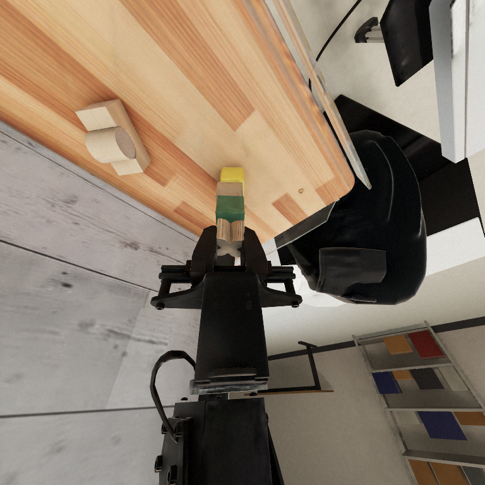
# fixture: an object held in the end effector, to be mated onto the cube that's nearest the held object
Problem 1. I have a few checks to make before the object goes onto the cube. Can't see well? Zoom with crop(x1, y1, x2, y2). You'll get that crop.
crop(180, 170, 280, 270)
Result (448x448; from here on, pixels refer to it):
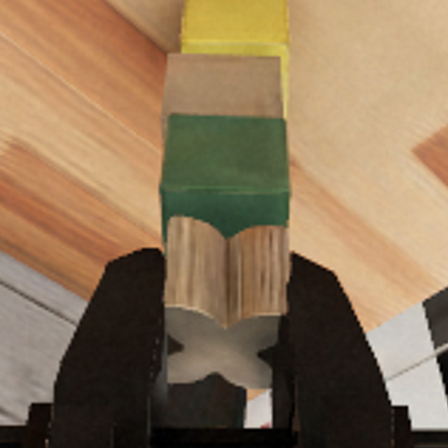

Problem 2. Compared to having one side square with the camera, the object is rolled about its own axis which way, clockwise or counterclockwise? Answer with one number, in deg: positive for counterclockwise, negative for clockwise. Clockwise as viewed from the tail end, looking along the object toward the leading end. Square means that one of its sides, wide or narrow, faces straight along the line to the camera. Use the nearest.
-5

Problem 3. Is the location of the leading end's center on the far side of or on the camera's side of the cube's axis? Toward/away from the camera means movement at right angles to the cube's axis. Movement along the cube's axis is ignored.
Camera's side

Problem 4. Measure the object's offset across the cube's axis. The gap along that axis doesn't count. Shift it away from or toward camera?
Away

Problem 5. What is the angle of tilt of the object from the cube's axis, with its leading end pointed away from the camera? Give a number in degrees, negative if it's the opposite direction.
-1

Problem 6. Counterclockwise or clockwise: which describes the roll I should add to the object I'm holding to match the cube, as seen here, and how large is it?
Counterclockwise, 6°.

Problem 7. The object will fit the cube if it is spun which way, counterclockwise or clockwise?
counterclockwise
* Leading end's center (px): (222, 261)
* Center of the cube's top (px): (224, 239)
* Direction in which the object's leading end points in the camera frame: [-0.03, -0.76, 0.65]
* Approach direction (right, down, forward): [-0.03, -0.75, 0.66]
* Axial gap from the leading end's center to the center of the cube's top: 13.2 mm
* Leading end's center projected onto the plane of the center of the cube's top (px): (224, 220)
